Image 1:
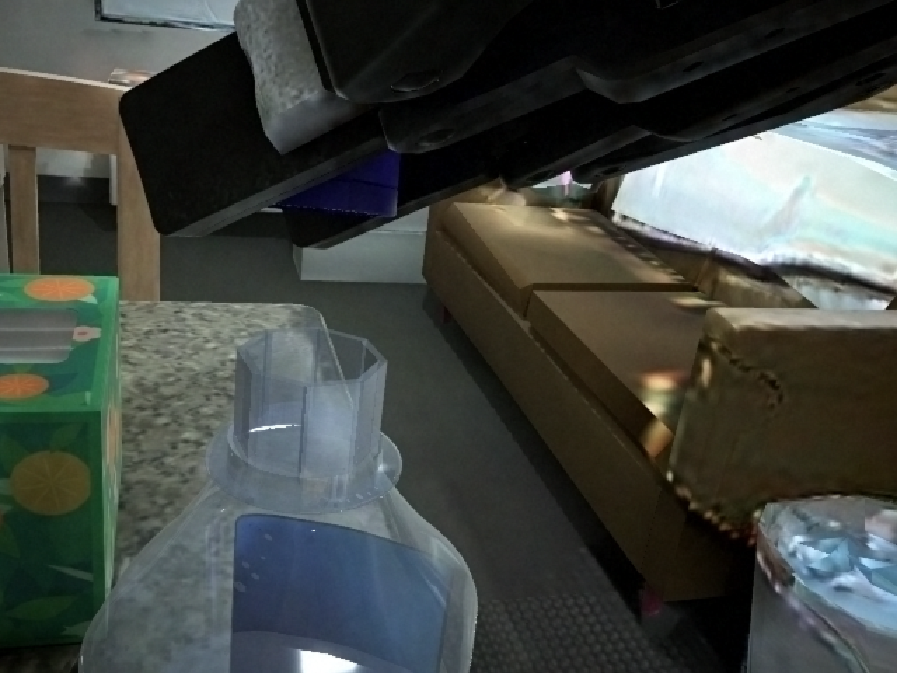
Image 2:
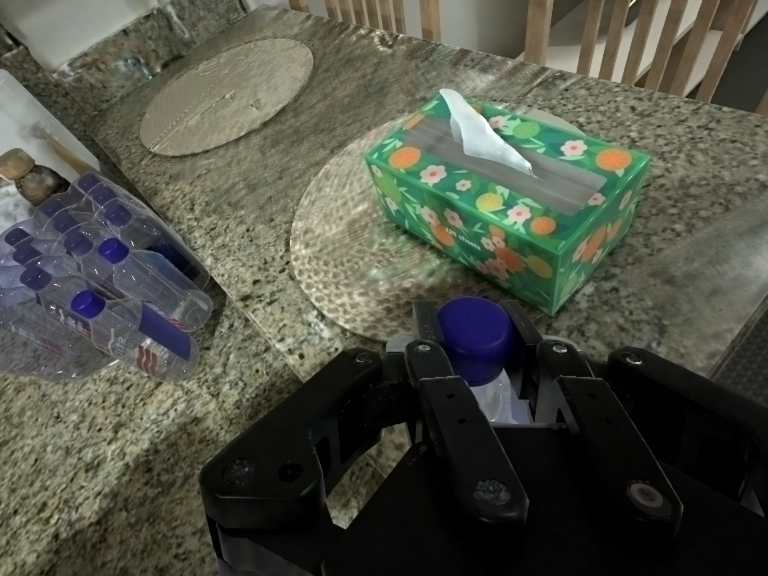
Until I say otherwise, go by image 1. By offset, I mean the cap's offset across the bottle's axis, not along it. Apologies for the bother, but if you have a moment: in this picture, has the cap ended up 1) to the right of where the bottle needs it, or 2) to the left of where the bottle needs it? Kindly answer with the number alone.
2
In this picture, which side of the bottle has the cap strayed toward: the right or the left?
It has strayed toward the left.
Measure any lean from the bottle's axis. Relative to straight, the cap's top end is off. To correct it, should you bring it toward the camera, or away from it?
toward
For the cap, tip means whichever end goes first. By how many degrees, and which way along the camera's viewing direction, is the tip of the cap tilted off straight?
17° toward the camera
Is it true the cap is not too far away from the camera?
No
